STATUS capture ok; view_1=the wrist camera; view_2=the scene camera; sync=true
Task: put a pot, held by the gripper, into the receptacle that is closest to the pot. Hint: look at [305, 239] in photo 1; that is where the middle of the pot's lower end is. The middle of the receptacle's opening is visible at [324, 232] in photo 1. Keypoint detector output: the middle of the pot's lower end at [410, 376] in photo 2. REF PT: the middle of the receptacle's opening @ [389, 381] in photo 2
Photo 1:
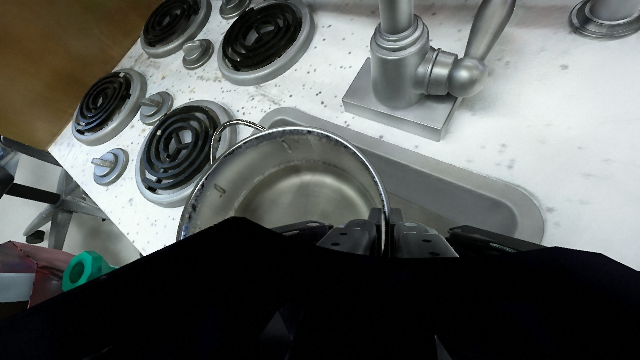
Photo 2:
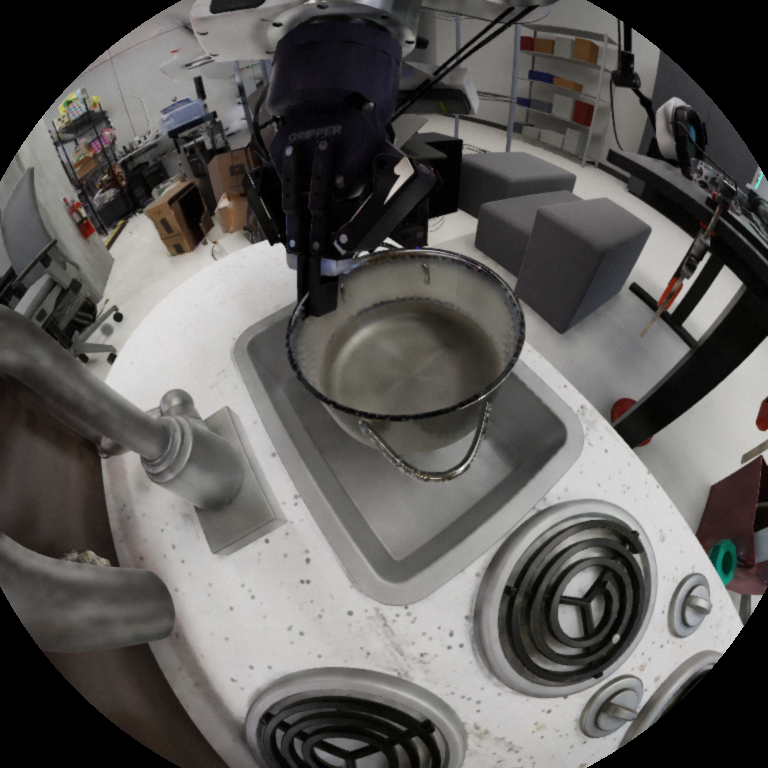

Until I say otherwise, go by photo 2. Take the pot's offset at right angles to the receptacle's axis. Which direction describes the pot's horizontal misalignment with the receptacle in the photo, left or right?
Right
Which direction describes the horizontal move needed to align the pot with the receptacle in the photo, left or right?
Left
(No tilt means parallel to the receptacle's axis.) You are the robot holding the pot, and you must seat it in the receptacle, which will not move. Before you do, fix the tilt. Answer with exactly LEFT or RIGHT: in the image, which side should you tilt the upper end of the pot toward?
RIGHT
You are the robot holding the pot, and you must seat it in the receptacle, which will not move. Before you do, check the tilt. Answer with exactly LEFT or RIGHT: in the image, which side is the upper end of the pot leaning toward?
LEFT
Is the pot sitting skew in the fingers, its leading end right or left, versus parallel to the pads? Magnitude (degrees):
0°
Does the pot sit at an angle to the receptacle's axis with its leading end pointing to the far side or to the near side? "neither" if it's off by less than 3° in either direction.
neither
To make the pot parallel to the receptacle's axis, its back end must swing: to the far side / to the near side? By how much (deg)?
1° to the near side
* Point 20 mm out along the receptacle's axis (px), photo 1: [316, 228]
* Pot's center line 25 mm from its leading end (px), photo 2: [407, 353]
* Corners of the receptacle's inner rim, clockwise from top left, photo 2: [242, 341], [388, 265], [573, 433], [390, 591]
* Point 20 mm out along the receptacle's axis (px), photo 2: [388, 365]
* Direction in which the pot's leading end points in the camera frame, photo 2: [0.14, 0.54, 0.83]
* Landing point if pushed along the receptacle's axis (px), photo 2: [409, 381]
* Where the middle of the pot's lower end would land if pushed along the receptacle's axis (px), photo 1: [309, 240]
